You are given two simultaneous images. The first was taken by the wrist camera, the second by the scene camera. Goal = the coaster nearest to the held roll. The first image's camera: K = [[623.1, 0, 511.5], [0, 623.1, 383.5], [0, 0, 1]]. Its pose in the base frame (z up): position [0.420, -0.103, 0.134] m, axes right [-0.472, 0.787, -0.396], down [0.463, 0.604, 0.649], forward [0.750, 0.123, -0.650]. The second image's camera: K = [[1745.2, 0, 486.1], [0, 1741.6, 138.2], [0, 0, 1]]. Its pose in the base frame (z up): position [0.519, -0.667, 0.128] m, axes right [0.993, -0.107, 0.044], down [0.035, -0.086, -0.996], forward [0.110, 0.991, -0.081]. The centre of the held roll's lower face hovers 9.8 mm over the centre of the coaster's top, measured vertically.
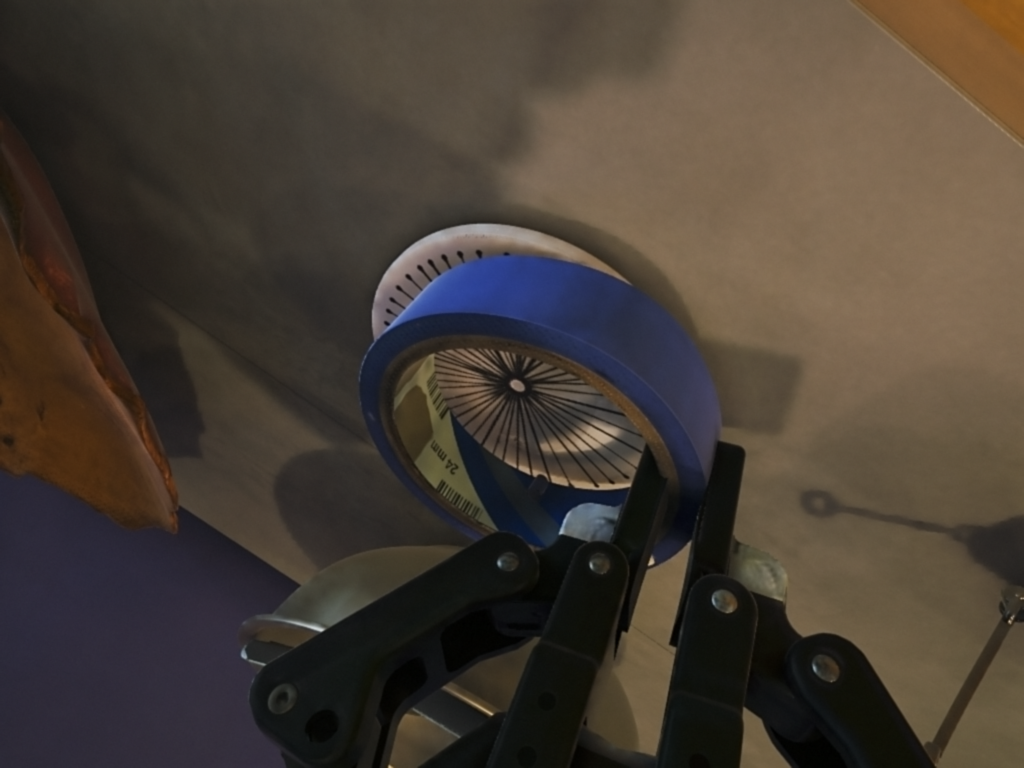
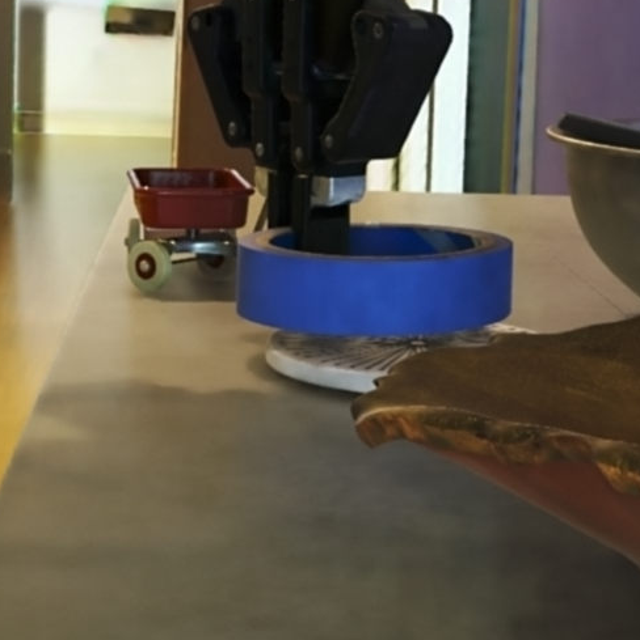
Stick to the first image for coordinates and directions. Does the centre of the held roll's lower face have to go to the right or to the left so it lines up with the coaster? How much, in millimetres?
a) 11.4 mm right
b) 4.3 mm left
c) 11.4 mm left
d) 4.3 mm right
c
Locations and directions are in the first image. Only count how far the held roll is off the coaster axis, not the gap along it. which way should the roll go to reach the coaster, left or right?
left
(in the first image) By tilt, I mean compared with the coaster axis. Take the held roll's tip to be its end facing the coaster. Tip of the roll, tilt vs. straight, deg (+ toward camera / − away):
-1.7°
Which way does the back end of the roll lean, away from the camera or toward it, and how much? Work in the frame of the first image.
Toward the camera, 1.7 degrees.
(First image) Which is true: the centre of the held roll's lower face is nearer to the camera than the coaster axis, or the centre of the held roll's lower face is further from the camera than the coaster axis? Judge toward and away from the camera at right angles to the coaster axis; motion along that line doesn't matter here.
Nearer
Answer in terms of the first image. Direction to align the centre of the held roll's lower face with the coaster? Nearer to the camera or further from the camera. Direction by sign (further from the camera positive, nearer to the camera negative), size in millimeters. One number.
13.0
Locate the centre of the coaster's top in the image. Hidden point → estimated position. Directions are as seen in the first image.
[515, 385]
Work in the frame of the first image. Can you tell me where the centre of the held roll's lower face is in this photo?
[550, 401]
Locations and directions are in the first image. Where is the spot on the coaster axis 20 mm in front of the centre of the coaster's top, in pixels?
[488, 430]
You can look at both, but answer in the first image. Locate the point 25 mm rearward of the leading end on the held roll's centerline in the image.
[517, 464]
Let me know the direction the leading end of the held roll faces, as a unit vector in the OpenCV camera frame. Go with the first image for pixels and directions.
[0.38, -0.63, 0.67]
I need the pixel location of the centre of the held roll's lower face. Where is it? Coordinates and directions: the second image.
[375, 309]
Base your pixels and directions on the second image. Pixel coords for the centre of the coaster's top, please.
[418, 343]
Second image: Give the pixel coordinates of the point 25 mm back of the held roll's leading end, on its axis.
[375, 238]
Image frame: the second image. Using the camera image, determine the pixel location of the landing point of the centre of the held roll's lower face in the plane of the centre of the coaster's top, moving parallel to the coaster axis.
[373, 337]
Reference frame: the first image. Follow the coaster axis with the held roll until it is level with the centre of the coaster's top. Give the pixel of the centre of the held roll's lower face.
[562, 379]
